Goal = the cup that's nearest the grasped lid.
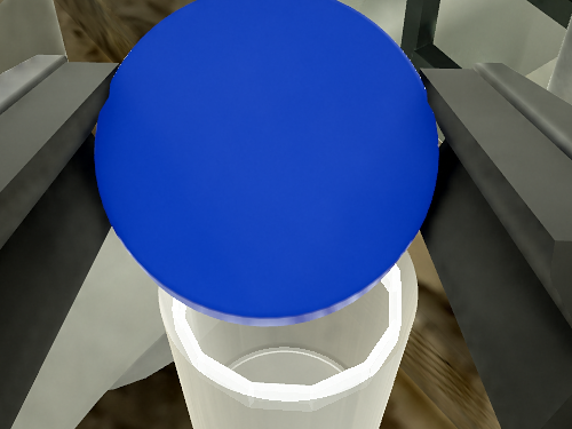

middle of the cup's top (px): (287, 290)
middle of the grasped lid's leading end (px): (266, 166)
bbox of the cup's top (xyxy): [173, 201, 402, 392]
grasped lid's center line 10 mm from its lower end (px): (266, 146)
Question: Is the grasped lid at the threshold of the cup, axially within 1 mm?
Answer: no
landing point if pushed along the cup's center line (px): (268, 289)
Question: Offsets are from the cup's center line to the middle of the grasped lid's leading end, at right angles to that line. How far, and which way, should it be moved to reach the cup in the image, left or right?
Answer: 3 mm right
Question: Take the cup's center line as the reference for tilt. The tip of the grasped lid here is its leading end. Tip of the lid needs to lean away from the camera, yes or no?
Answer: No
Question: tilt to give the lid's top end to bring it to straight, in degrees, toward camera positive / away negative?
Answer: -26°
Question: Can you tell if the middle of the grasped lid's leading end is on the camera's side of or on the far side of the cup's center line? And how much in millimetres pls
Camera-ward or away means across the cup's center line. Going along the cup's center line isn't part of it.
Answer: 0 mm
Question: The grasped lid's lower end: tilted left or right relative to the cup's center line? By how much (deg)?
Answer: 0°
